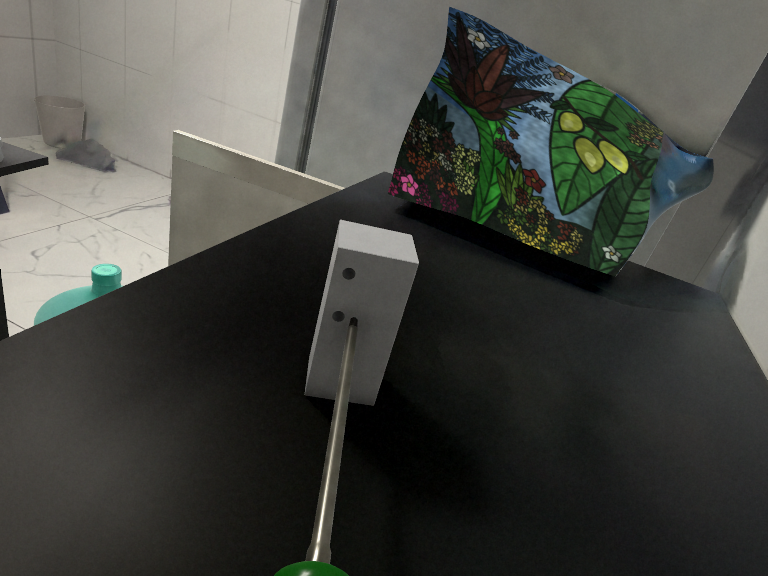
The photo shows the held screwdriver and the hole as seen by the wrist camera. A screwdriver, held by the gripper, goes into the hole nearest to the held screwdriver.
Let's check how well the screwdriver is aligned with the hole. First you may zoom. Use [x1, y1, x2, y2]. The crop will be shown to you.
[300, 280, 400, 380]
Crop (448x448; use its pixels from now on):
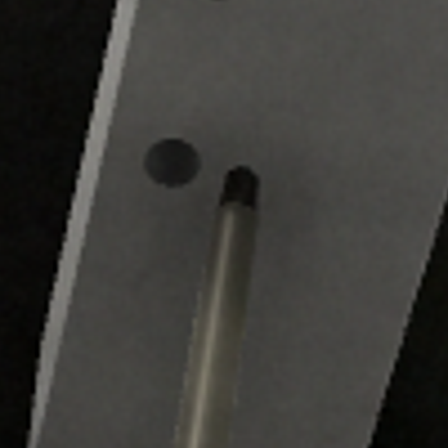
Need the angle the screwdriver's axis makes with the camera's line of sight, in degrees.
28°
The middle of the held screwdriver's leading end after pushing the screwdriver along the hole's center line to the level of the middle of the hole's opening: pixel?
(243, 159)
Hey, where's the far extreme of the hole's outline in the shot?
(171, 187)
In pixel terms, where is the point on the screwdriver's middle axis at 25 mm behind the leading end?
(226, 275)
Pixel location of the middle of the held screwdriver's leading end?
(243, 169)
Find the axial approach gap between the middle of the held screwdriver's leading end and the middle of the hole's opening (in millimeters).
2.2 mm
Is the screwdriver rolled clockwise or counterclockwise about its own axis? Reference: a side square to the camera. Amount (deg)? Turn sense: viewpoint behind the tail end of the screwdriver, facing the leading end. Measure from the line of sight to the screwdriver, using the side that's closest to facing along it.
Unclear from this view: somewhere between 10° clockwise and 18° counterclockwise. A closer look or another angle would help.
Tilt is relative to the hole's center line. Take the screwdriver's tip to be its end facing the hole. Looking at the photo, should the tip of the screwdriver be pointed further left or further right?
It should be pointed further left.
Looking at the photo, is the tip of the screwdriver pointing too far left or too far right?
It's pointing too far right.
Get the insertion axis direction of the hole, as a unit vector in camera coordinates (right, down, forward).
[-0.05, -0.49, 0.87]
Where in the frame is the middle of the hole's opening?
(172, 163)
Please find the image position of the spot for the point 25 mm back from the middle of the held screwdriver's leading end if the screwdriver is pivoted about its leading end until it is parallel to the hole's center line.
(243, 292)
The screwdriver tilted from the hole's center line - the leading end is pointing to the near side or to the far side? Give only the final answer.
far side
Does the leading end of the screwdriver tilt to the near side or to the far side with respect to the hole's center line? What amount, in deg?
far side, 5°
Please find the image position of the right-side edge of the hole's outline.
(201, 163)
